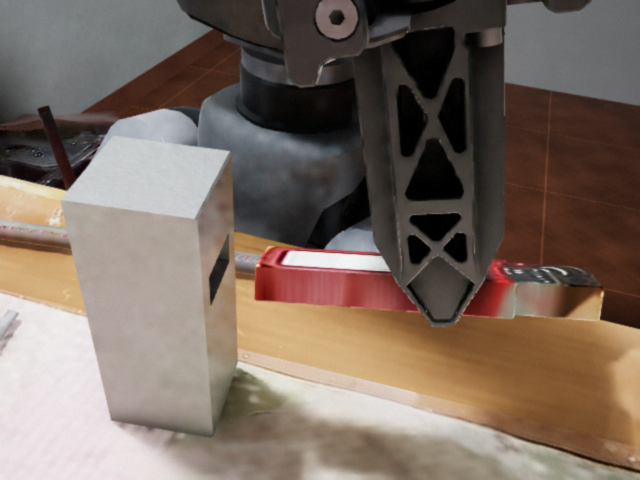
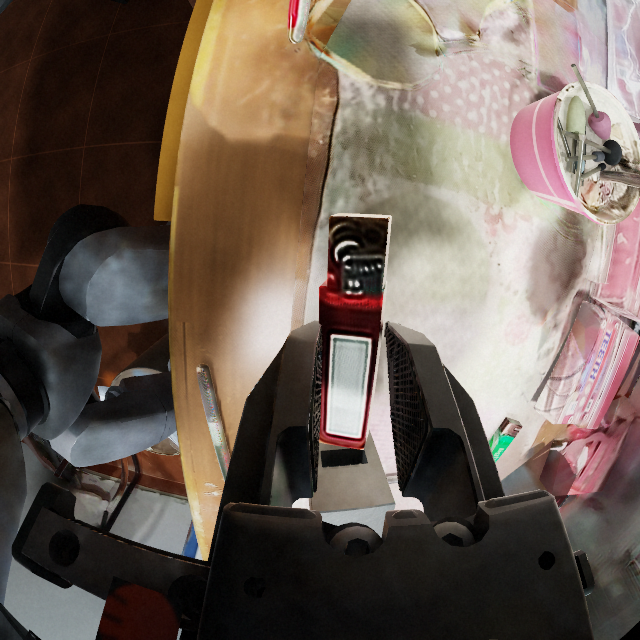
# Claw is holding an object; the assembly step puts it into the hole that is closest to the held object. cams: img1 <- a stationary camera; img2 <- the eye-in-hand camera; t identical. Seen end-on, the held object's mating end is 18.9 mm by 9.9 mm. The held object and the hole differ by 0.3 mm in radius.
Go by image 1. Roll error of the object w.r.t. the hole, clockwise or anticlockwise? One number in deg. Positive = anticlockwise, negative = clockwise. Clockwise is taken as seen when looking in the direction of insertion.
-23
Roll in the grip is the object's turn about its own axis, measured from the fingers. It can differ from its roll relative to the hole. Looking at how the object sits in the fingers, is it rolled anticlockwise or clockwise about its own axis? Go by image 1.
Clockwise
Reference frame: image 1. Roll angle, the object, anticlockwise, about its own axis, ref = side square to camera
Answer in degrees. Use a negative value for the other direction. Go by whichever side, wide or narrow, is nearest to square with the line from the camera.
19
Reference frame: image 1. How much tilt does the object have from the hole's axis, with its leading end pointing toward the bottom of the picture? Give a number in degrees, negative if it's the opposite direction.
5
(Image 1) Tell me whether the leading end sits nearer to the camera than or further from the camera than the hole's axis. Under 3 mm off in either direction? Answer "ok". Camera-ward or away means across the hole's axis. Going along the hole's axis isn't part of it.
ok
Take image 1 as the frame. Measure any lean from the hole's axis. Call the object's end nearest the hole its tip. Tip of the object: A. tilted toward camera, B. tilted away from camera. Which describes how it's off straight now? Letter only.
B
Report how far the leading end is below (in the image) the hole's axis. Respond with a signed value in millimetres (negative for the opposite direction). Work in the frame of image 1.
-1
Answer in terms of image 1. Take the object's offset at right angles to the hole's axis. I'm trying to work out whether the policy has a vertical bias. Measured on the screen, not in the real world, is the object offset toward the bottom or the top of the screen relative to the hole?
Top
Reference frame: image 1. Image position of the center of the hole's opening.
(219, 268)
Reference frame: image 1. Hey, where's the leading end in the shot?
(258, 272)
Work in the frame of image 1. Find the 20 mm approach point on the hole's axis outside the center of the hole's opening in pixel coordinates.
(291, 279)
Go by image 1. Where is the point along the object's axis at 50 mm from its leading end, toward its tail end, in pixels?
(443, 284)
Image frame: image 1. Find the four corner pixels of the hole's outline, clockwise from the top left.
(228, 232), (229, 260), (210, 307), (208, 277)
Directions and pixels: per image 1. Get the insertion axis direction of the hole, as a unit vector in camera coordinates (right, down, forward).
[-0.99, -0.14, 0.08]
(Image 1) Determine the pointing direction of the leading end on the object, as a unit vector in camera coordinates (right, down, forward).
[-0.99, -0.06, 0.14]
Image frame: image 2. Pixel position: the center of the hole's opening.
(343, 457)
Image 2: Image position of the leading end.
(343, 439)
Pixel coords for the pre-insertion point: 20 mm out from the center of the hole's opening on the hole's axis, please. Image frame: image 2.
(345, 421)
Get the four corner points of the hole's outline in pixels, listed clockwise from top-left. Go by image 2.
(319, 450), (363, 447), (368, 463), (322, 467)
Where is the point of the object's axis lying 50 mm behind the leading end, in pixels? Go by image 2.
(349, 332)
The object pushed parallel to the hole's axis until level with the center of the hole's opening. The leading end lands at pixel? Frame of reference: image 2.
(342, 458)
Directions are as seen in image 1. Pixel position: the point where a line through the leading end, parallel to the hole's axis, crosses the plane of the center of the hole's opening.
(220, 266)
